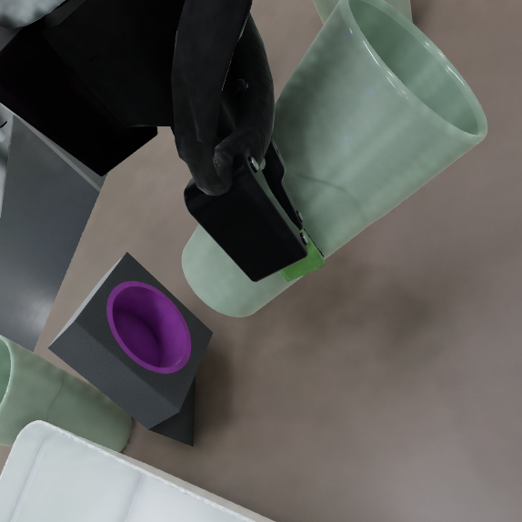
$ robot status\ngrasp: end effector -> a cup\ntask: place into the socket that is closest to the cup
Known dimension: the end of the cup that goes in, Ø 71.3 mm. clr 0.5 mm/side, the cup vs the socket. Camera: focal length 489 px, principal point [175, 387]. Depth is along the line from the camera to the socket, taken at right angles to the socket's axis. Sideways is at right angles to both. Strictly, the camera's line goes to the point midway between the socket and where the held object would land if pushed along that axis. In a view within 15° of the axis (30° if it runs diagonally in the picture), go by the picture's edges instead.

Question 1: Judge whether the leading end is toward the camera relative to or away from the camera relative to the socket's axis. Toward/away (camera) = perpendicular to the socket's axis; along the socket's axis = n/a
away

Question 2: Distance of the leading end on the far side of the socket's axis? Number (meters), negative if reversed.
+0.0046

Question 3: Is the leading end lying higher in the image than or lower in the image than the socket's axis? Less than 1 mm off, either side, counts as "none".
lower

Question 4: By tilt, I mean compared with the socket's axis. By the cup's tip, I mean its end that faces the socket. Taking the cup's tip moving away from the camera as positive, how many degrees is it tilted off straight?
7°

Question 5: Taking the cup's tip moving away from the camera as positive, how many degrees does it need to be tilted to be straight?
-7°

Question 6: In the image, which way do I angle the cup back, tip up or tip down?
Tip up

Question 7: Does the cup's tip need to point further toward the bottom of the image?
No

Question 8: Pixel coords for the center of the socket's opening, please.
[151, 326]

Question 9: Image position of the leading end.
[221, 277]

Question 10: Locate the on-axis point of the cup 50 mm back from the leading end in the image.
[266, 229]

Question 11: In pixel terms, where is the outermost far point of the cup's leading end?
[243, 259]

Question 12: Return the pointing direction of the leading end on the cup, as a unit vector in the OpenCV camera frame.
[-0.48, 0.42, 0.77]

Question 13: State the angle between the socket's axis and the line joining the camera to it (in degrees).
49°

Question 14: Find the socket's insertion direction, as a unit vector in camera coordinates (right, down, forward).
[-0.62, 0.39, 0.68]

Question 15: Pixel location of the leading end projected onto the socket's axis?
[215, 274]

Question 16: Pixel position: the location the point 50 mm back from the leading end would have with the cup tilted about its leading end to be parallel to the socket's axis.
[276, 234]
